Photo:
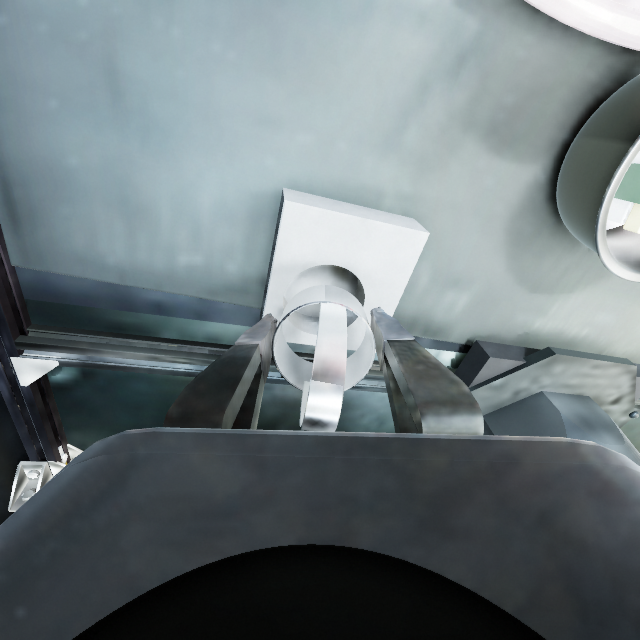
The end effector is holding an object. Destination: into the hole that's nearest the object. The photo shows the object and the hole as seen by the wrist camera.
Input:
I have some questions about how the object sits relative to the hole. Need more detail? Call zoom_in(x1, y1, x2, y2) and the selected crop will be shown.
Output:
zoom_in(130, 150, 500, 520)
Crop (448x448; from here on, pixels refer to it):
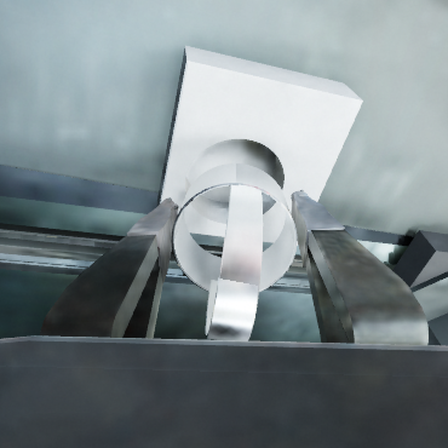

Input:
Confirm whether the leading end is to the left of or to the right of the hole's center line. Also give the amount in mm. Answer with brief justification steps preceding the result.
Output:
Leading end at [234, 214], hole at [235, 184]
Gap along the axis ≈ 27.2 mm
Pushed straight in, it lands at [228, 184]
Its miss has a component of 6.8 px to the left
Scale that way ≈ 1.88 px/mm
Offset = 6.8 / 1.88 = 3.6 mm
Final answer: left, 3.6 mm

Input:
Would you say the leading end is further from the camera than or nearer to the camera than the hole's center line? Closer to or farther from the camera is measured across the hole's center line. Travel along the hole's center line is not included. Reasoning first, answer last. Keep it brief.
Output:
Leading end at [234, 214], hole at [235, 184]
Gap along the axis ≈ 27.2 mm
Pushed straight in, it lands at [228, 184]
Its miss has a component of 2.1 px nearer to the camera
Scale that way ≈ 1.58 px/mm
Offset = 2.1 / 1.58 = 1.3 mm
Final answer: nearer

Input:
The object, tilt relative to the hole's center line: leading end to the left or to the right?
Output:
right

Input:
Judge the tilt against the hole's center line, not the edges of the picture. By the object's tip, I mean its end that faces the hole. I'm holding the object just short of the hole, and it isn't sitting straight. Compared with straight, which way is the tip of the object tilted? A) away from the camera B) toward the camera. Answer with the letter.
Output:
A

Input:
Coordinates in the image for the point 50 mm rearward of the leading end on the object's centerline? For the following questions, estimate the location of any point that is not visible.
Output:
[233, 266]

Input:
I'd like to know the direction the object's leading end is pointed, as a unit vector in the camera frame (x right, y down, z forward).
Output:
[0.02, -0.35, 0.94]

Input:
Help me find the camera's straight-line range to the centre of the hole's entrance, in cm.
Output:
20.9 cm

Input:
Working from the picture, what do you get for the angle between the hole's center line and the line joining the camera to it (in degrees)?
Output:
33 deg

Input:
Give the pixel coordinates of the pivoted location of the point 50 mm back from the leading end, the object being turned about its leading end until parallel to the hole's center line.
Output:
[252, 294]

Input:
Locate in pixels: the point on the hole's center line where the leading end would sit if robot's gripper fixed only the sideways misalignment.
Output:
[242, 214]
